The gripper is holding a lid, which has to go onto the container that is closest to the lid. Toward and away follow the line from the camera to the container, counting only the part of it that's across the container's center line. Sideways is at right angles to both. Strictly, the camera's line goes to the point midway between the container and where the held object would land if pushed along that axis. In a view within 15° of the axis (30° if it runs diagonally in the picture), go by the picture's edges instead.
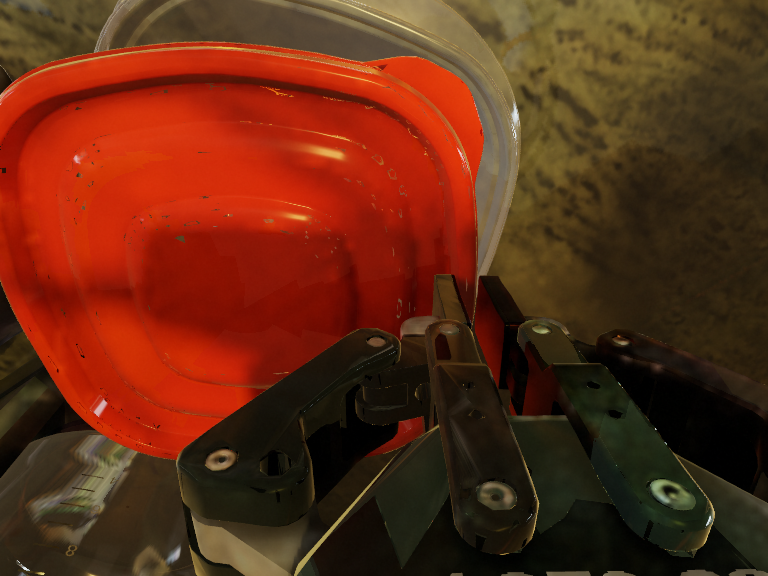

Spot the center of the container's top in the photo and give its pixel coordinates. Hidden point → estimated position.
[293, 223]
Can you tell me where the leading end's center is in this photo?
[258, 288]
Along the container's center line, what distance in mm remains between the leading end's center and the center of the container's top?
19 mm
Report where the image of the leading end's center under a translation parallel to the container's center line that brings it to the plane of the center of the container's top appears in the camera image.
[268, 268]
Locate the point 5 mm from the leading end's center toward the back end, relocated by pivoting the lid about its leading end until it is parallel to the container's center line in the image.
[255, 294]
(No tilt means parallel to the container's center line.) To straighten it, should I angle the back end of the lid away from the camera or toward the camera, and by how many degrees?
Toward the camera, 5 degrees
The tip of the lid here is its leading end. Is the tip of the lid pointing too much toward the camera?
Yes
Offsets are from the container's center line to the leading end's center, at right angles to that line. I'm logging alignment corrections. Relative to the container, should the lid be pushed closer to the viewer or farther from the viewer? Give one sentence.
It should be pushed closer to the viewer.
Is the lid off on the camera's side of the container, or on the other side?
the other side
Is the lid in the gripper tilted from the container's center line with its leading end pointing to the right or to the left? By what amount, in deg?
Left, 3°
